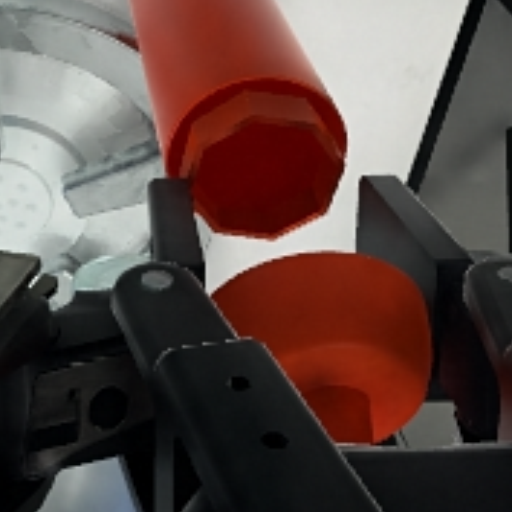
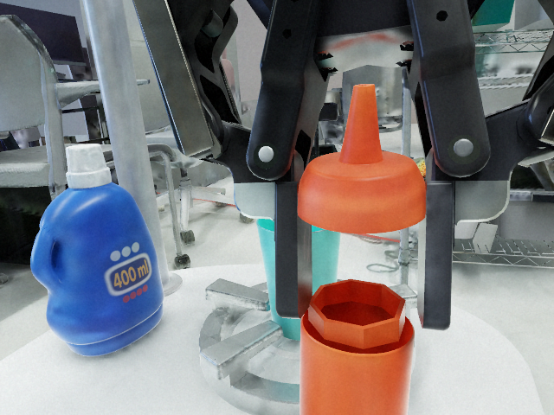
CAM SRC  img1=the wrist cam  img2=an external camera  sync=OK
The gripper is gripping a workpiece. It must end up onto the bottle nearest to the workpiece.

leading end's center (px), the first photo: (306, 327)
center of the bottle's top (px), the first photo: (263, 180)
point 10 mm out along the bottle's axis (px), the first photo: (273, 217)
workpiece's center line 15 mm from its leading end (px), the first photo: (328, 419)
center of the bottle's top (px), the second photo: (356, 301)
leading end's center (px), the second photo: (359, 207)
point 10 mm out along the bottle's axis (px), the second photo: (356, 271)
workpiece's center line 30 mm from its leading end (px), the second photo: (358, 95)
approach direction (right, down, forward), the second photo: [0.06, 0.96, 0.28]
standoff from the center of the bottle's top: 31.1 mm
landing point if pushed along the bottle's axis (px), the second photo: (359, 307)
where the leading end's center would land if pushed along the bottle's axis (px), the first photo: (268, 194)

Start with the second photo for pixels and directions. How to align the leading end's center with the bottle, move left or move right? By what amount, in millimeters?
left, 1.0 mm

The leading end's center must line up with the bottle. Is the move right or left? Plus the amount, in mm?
left, 1.0 mm

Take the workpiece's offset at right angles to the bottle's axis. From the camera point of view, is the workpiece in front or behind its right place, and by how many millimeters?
In front, 3.4 mm

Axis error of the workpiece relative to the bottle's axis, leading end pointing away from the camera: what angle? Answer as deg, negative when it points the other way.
6.0
